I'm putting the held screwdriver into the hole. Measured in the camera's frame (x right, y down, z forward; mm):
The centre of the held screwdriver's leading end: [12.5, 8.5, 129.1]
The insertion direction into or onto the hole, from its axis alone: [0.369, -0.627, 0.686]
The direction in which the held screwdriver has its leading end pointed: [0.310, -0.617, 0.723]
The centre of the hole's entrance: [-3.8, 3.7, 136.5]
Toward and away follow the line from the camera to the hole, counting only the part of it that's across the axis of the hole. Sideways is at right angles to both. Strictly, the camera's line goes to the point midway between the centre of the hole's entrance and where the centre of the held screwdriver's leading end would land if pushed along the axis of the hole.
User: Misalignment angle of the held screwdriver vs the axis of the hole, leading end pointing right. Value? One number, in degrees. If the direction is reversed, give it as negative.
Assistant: -3
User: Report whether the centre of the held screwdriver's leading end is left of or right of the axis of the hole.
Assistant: Right
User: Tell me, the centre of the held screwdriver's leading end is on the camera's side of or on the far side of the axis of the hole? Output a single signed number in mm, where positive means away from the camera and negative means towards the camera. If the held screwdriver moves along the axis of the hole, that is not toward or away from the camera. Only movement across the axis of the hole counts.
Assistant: -7
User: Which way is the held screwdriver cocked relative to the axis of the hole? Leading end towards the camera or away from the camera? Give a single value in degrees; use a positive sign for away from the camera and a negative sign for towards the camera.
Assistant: 3
